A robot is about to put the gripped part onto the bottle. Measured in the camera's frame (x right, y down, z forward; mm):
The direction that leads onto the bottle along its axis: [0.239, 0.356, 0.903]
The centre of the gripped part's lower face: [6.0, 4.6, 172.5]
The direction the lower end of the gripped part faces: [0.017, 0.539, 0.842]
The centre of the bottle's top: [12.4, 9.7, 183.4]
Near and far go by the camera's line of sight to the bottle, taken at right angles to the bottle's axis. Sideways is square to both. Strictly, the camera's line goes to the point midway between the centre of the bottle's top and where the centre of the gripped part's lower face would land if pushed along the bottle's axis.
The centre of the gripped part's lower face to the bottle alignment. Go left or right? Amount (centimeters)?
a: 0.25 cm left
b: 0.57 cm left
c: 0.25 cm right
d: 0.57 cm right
c
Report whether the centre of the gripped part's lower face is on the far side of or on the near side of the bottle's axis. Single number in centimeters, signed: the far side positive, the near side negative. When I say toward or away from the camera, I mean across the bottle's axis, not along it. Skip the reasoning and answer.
0.22
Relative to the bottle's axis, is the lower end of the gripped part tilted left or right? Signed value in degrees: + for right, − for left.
-16.4
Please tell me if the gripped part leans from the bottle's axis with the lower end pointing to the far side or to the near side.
near side
